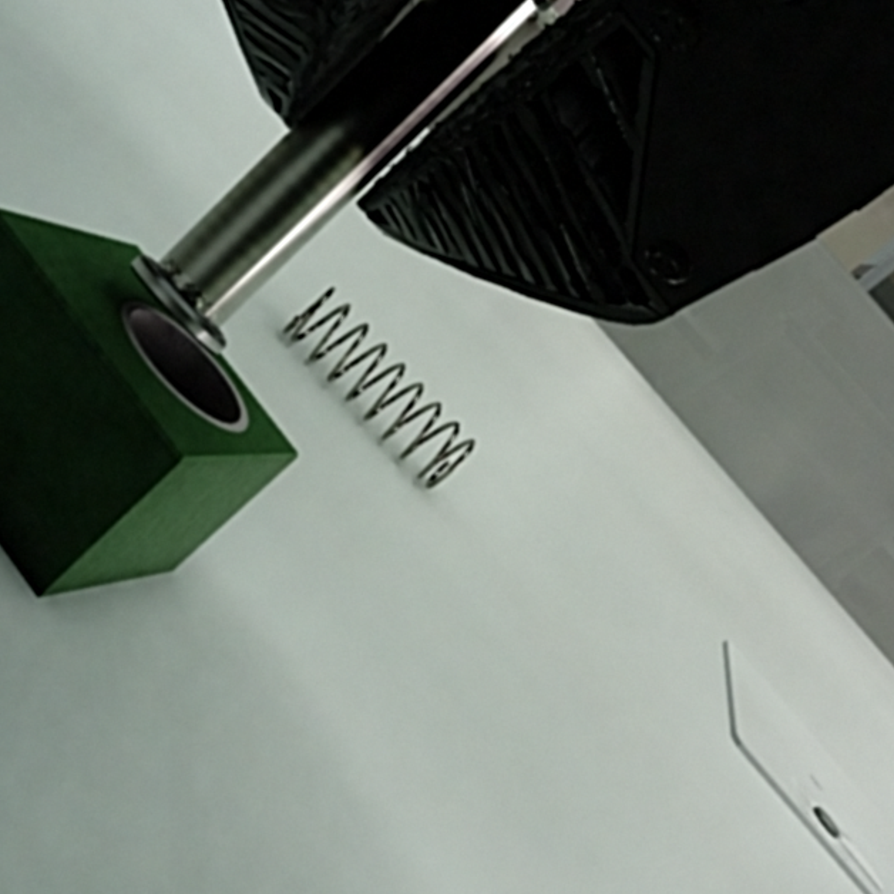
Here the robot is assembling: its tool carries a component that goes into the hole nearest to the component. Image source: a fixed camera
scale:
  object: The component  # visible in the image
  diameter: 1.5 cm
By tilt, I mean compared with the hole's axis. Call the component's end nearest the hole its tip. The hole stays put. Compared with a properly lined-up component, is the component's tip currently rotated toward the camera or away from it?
The tip is rotated 12.2° toward the camera.
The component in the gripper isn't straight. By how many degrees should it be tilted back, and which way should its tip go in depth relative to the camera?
12.2°, tip away from the camera
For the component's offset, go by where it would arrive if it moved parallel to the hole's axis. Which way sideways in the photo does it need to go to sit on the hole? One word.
right
